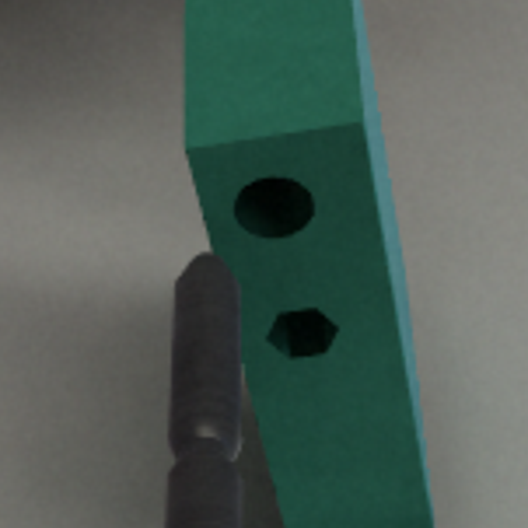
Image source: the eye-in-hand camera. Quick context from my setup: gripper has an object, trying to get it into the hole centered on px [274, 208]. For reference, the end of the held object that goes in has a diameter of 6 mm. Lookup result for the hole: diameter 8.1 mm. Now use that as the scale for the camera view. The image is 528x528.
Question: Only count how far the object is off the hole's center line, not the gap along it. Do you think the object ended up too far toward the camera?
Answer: Yes

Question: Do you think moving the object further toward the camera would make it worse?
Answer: Yes

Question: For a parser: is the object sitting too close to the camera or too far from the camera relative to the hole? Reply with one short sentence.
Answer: It is too close to the camera.

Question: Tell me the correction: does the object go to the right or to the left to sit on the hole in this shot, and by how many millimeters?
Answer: To the right, 6.5 millimeters

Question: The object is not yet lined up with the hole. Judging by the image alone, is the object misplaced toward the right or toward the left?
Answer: Toward the left

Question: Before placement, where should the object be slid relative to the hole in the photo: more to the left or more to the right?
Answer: It should be slid more to the right.

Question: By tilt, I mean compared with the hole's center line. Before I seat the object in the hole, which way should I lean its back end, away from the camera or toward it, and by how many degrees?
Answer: Away from the camera, by 6.6 degrees.

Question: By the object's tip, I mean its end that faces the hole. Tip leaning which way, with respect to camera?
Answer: Away from the camera.
